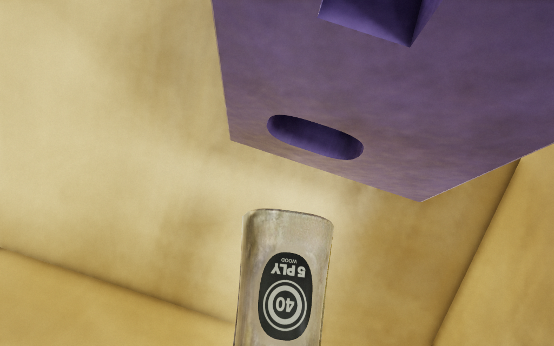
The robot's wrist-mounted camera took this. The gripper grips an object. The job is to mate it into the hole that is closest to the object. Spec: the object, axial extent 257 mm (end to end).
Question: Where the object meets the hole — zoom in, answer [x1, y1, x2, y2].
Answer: [130, 6, 470, 346]
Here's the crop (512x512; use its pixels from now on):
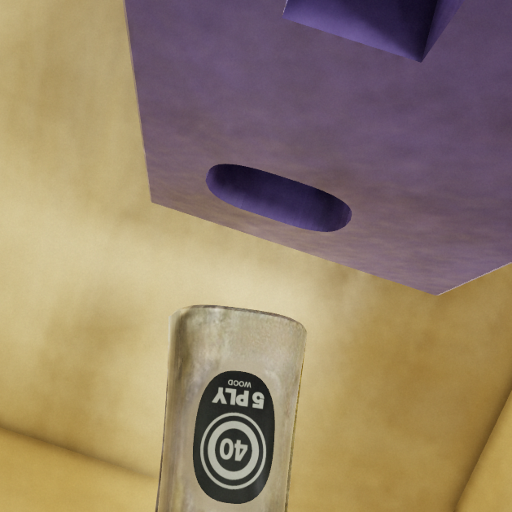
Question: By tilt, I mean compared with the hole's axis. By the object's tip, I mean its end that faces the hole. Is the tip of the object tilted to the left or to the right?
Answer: The tip is tilted to the left.
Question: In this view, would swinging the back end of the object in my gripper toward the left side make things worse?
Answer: No
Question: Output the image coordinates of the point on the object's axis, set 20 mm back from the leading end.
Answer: (227, 406)
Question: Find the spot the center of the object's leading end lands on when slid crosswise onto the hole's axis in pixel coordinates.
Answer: (238, 322)
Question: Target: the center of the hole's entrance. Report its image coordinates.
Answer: (276, 200)
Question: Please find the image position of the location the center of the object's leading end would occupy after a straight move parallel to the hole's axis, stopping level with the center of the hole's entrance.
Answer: (274, 206)
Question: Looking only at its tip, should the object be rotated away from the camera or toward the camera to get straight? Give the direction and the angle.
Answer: Toward the camera, 14.7°
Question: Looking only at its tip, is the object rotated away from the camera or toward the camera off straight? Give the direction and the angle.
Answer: Away from the camera, 14.7°
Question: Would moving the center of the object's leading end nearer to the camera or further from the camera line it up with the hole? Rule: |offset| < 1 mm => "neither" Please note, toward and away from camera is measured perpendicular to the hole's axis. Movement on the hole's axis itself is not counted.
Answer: nearer
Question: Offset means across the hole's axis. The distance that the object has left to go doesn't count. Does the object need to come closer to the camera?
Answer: Yes.
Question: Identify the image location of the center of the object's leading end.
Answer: (237, 325)
